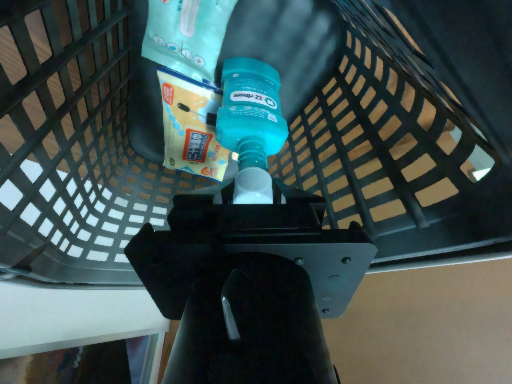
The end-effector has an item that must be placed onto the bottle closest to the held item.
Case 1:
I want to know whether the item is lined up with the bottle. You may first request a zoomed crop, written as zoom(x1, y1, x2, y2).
zoom(200, 130, 300, 230)
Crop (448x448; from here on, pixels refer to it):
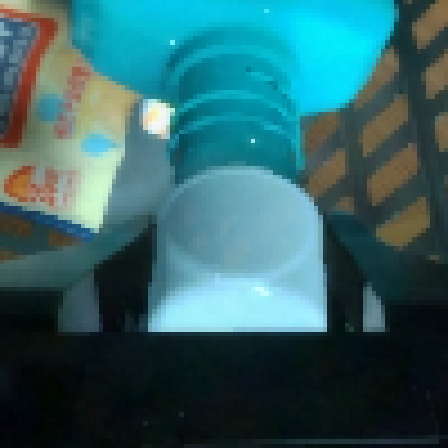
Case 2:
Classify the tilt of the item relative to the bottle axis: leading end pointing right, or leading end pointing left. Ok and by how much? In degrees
Right, 1°
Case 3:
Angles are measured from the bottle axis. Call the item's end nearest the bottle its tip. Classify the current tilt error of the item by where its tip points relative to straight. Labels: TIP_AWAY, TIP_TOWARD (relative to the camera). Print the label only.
TIP_AWAY
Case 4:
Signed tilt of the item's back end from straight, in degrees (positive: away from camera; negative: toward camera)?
-12°
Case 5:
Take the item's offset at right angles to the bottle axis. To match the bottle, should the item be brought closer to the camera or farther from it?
Closer
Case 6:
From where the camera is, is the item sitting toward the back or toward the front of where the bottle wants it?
back
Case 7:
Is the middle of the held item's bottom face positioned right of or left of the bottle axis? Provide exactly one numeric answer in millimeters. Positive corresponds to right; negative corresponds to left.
0
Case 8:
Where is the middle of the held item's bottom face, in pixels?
x=237, y=219
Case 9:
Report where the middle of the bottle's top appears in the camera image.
x=235, y=183
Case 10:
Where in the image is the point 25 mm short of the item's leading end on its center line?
x=236, y=313
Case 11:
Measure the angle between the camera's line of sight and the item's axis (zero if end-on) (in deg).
45°
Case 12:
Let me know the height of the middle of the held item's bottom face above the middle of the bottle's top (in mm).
8 mm
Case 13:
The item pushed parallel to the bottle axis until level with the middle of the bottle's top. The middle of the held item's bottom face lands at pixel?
x=236, y=190
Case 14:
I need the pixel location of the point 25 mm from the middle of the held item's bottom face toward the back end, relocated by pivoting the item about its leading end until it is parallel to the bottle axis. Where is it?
x=239, y=328
